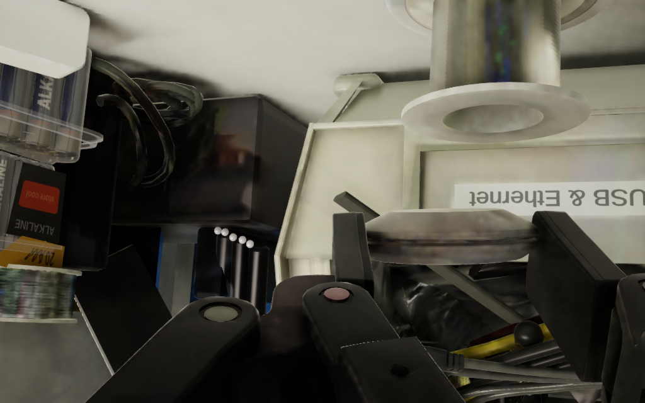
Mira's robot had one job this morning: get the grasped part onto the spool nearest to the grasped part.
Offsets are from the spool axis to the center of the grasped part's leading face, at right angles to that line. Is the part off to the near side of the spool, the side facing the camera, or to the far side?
far
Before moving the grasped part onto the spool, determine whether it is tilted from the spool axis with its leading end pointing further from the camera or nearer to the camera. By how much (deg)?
11 deg nearer
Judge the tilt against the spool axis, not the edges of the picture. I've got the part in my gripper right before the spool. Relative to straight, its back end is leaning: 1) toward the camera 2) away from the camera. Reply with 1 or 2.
2
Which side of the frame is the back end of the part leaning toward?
Right
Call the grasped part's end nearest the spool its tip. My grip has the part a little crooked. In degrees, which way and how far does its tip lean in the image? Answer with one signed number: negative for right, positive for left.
2°
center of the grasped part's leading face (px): [445, 210]
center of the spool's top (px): [491, 120]
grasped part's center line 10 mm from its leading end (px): [446, 252]
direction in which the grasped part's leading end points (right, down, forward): [-0.02, -1.00, -0.02]
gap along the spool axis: 22 mm
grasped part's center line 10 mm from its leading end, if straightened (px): [444, 251]
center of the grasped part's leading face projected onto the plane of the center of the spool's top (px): [447, 122]
